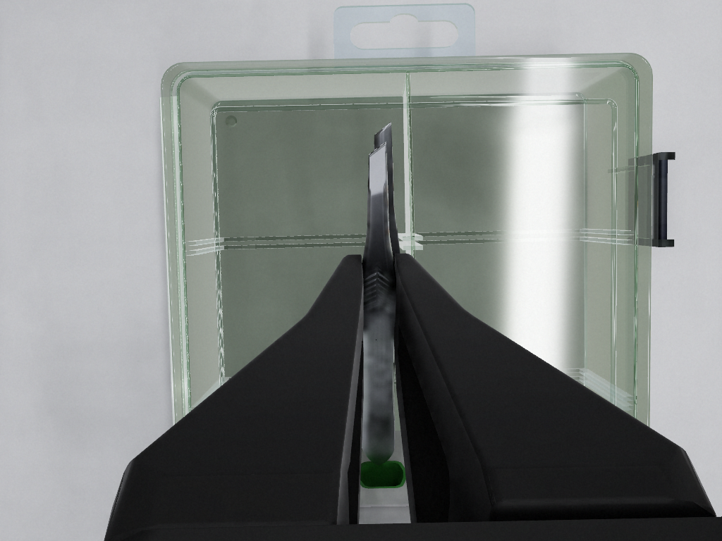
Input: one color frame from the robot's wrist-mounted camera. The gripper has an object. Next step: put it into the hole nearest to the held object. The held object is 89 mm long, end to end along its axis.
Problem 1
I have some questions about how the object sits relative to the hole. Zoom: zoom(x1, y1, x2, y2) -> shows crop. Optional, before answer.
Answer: zoom(300, 370, 440, 510)
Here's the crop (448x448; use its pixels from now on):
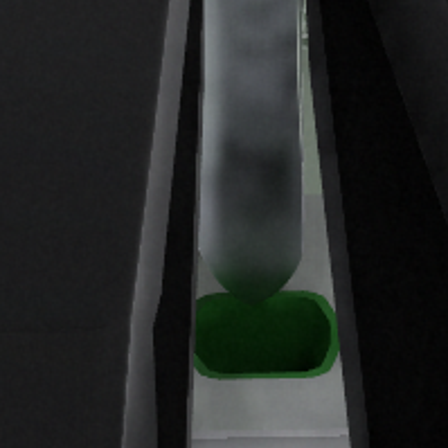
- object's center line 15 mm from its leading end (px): (250, 170)
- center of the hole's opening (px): (260, 334)
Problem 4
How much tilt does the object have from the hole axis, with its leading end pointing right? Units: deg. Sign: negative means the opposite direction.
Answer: 0
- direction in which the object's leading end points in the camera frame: [0.01, 0.76, 0.65]
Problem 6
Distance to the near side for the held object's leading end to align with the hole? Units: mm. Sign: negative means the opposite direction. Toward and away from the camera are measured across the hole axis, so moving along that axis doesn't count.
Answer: +2.5
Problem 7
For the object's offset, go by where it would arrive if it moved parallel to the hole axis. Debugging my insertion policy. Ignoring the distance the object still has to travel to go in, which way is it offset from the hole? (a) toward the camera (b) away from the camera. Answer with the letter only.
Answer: b
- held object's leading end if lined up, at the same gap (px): (260, 323)
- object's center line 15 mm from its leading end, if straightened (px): (251, 157)
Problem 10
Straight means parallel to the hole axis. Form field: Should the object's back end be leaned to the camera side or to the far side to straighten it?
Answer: The back end should be leaned 5° to the far side.
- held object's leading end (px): (250, 295)
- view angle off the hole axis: 38°
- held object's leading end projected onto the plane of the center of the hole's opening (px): (250, 306)
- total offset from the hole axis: 2.6 mm
